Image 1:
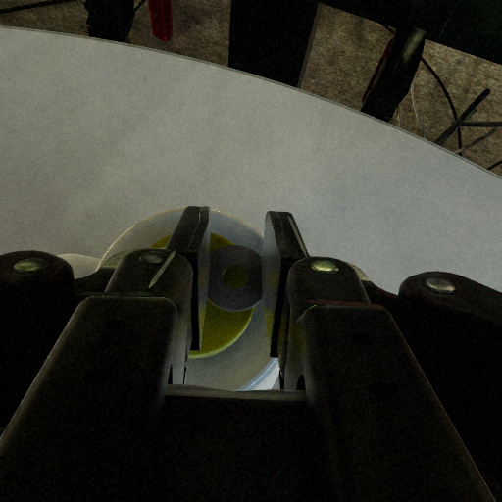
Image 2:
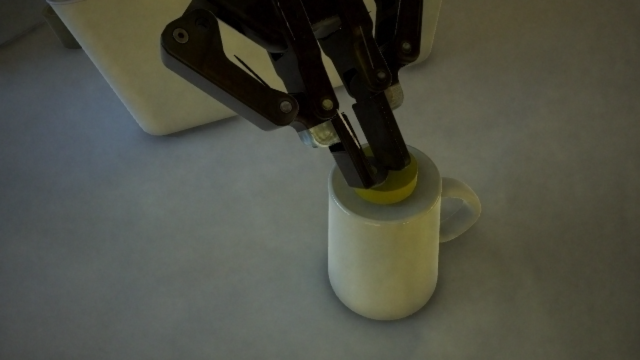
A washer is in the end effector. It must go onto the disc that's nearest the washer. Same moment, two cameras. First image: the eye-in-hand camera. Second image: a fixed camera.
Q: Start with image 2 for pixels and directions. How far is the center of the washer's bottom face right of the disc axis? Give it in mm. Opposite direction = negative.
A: -7.4
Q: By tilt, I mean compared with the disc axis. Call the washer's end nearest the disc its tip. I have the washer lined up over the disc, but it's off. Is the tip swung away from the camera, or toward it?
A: Away from the camera.
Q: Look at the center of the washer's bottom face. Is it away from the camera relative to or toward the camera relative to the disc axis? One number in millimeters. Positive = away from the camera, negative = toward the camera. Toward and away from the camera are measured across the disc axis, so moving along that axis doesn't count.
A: -9.2
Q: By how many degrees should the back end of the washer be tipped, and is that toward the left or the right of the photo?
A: 5°, toward the left.
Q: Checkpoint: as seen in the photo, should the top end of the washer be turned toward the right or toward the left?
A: left
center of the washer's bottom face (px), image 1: [234, 279]
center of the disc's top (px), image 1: [193, 289]
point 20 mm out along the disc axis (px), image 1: [188, 270]
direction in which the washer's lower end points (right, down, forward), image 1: [-0.07, 0.43, 0.90]
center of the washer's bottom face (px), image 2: [369, 172]
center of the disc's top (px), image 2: [383, 165]
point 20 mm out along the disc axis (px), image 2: [384, 138]
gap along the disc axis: 4.6 mm
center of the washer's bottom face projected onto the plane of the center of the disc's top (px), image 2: [369, 178]
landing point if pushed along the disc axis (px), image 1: [234, 283]
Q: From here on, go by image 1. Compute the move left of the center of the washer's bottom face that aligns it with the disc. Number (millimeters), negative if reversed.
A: 11.6
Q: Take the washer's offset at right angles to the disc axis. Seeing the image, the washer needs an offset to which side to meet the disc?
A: The left
